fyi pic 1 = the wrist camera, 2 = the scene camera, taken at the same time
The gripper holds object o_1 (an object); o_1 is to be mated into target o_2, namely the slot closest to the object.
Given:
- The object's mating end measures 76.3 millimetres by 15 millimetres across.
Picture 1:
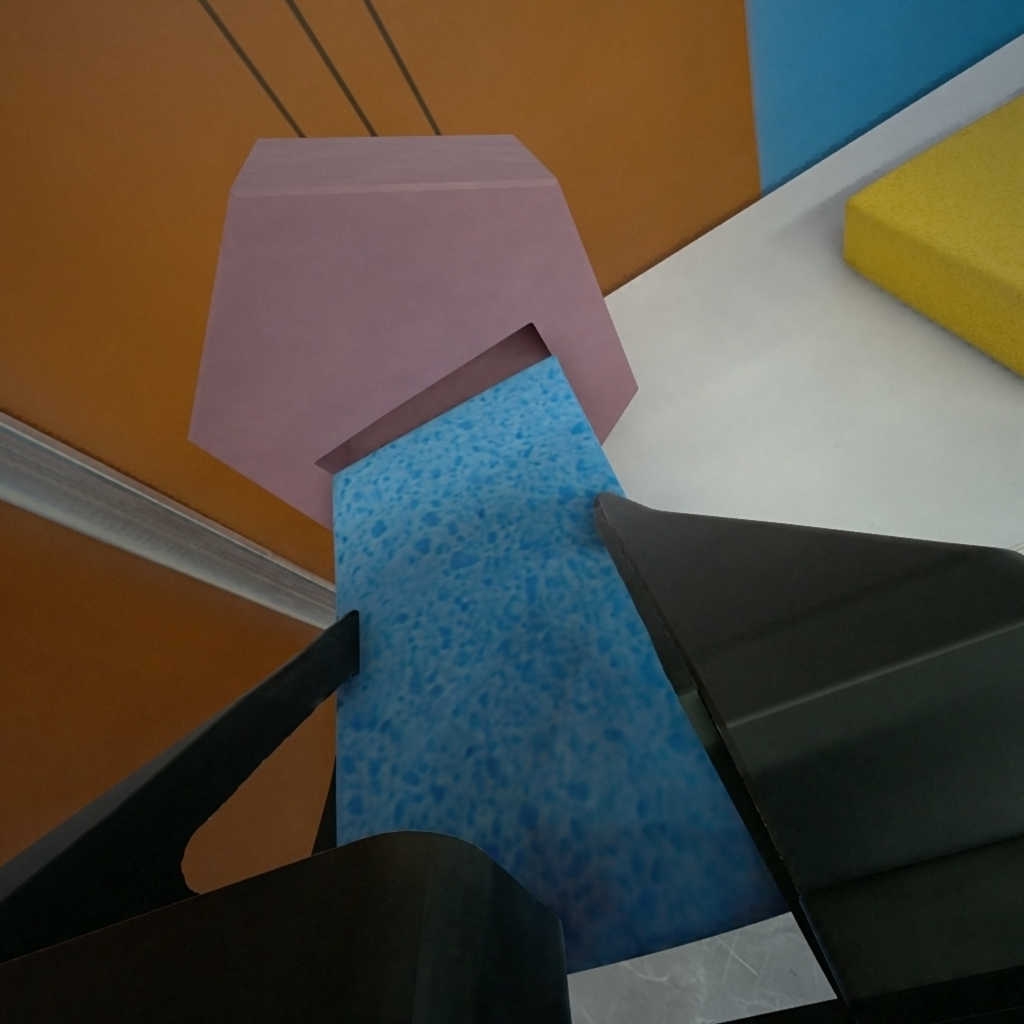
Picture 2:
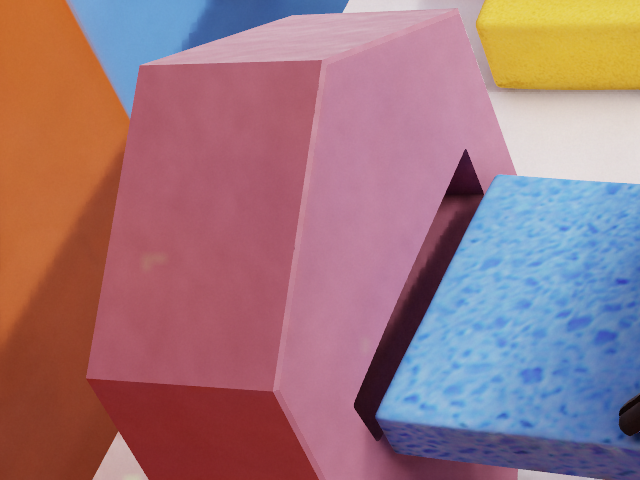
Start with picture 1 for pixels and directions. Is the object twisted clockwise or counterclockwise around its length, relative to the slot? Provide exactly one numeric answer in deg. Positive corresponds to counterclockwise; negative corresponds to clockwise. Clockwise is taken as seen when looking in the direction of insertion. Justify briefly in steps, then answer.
Across its leading end, its midline runs from (347, 485) to (559, 370)
Matched to the slot, that would run from (350, 487) to (557, 366)
So it's rolled about 2° clockwise
Answer: -2

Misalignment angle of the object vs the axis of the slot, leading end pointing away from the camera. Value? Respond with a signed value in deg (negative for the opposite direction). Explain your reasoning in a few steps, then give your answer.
If it were straight, the object would be seen about 39° from end-on
It's seen about 42° from end-on
Its back end leans 42 - 39 = 3° farther from the camera, so its leading end points closer to the camera
Answer: -3

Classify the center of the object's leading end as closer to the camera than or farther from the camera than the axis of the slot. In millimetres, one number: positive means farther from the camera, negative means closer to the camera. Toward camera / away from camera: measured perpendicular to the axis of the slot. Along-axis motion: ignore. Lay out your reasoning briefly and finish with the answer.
Picture 1: leading end at (447, 430), slot at (431, 413)
Picture 2: leading end at (441, 310), slot at (422, 291)
Let g be the gap along the axis, d the offset away from picture 1's camera, and s the offset to the right in picture 1
s ≈ 3.8 mm
In picture 1 it looks 5.8 mm out along the axis: 0.59 g + 0.8 d - 0.02 s = 5.8
In picture 2 it looks 4.3 mm out along the axis: 0.9 g + 0.16 d + 0.4 s = 4.3
Solving: g = 2.1 mm, d = 5.8 mm
Answer: 5.8

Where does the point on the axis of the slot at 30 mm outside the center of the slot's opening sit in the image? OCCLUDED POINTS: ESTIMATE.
(444, 484)

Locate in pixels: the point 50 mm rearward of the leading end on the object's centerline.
(478, 570)

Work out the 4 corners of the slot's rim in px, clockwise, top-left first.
(312, 460), (533, 320), (556, 363), (350, 488)

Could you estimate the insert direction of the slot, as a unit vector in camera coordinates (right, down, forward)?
[-0.22, -0.73, 0.64]

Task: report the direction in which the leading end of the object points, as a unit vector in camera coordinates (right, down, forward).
[-0.23, -0.77, 0.60]

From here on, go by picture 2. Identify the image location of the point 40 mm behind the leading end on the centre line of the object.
(616, 326)

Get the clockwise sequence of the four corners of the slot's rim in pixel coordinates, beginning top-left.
(466, 145), (484, 195), (376, 449), (352, 400)

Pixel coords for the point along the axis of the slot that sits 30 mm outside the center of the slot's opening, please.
(551, 296)

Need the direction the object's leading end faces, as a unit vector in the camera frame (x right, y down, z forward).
[-0.89, -0.07, 0.46]

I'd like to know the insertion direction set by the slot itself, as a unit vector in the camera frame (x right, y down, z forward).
[-0.88, -0.02, 0.48]

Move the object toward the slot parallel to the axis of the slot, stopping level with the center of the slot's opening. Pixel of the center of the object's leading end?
(433, 309)

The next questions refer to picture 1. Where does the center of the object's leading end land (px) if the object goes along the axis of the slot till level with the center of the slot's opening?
(446, 426)

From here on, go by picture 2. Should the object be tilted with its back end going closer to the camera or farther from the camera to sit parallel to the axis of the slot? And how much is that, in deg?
closer, 1°
